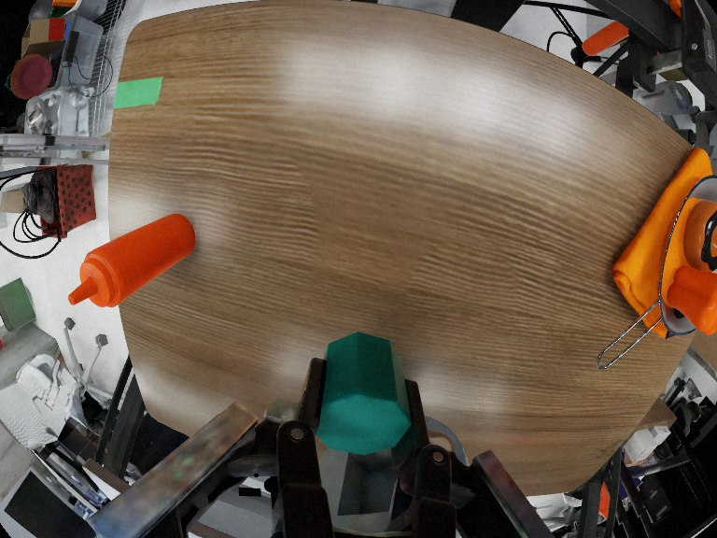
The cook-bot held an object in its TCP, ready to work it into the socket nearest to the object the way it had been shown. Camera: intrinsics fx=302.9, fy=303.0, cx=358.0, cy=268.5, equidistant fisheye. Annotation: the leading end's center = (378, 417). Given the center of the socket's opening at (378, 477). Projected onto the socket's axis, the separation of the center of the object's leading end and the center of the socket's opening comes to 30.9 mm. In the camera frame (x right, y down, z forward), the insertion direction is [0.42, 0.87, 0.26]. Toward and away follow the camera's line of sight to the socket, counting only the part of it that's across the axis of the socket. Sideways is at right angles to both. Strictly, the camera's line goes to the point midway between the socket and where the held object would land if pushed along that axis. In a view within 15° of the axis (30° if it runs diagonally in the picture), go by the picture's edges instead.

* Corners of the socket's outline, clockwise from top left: (348, 451), (415, 438), (416, 507), (336, 515)
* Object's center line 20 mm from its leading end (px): (359, 391)
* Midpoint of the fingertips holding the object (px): (360, 382)
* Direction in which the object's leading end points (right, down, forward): [0.45, 0.83, 0.33]
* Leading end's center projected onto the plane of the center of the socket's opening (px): (401, 451)
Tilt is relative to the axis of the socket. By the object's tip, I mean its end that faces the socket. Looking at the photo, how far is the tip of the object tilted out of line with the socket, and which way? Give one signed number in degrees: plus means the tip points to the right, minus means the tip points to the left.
3°
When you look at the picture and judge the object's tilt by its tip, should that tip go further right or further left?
The tip should go further left.
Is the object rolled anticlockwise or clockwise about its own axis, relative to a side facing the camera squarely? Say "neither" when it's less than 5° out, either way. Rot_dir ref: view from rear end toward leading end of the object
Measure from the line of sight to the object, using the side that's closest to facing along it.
Clockwise
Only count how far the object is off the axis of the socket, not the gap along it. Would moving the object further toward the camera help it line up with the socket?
Yes
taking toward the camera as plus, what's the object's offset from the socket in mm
-6.0 mm
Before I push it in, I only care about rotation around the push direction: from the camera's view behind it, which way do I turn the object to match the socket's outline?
Clockwise
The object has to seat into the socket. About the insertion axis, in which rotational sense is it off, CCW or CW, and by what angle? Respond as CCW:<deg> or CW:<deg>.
CCW:5
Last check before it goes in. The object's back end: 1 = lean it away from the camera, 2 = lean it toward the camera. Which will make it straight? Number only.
1
